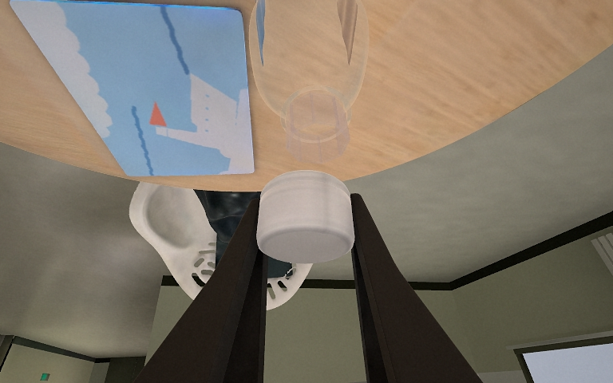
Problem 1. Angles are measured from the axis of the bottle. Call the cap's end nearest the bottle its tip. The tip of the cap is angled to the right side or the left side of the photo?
It is angled to the right side.
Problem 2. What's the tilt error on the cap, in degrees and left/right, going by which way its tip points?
3° right
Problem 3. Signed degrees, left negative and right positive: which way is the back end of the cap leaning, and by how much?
-3°
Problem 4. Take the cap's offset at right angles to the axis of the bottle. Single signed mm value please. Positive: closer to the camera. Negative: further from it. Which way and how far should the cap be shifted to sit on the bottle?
-2
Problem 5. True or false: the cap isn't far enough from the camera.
True
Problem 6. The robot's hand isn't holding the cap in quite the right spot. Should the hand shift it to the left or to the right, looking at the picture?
It should shift it to the right.
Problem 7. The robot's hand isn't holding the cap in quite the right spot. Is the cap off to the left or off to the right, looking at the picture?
It's off to the left.
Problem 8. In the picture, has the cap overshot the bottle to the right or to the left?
It has overshot to the left.
